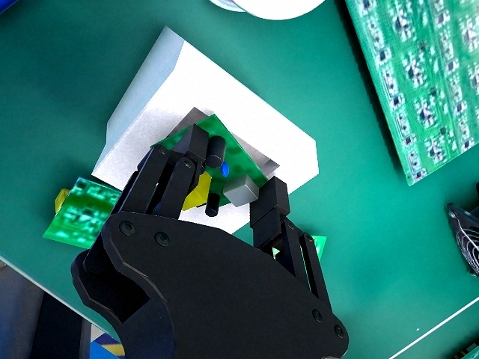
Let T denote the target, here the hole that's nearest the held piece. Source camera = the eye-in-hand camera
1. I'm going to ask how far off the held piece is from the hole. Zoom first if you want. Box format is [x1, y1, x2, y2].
[60, 10, 300, 250]
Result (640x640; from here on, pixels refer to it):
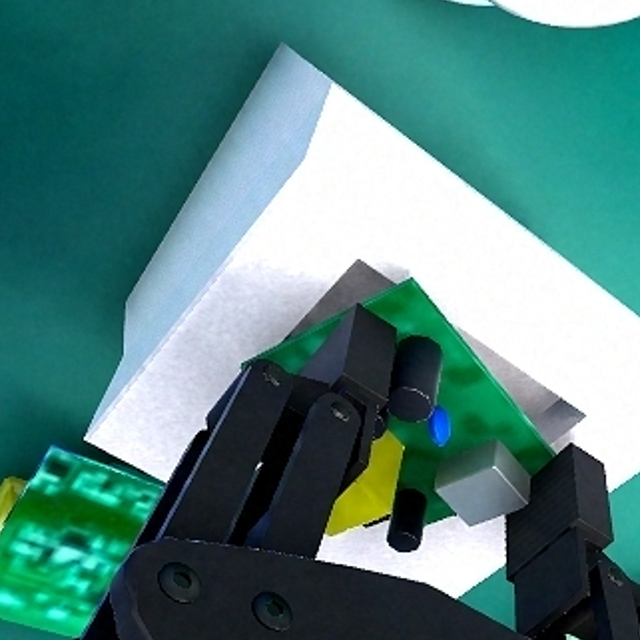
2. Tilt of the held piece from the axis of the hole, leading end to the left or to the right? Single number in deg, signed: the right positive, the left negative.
1
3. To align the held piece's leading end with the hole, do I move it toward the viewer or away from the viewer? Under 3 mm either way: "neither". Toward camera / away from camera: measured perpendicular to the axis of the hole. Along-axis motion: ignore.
neither
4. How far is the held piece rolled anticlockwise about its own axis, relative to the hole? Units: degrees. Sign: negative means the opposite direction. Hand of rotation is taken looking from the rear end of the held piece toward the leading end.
-17
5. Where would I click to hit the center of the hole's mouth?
x=412, y=402
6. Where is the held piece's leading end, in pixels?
x=409, y=417
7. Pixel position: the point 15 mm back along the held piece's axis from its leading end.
x=397, y=479
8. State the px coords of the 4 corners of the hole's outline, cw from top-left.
x=358, y=257, x=588, y=415, x=455, y=517, x=238, y=389
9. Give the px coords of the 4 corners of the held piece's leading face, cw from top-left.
x=240, y=362, x=412, y=275, x=568, y=468, x=407, y=528
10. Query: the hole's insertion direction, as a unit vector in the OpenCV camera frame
[0.07, -0.71, 0.70]
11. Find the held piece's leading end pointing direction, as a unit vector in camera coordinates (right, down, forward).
[0.09, -0.71, 0.70]
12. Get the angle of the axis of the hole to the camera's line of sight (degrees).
43°
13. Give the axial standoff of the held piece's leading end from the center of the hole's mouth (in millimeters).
4.2 mm
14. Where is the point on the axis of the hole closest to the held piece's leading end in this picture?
x=409, y=418
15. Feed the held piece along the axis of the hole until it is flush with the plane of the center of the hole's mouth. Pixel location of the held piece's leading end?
x=412, y=400
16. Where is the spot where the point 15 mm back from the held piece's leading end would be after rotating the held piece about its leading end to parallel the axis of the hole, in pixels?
x=399, y=479
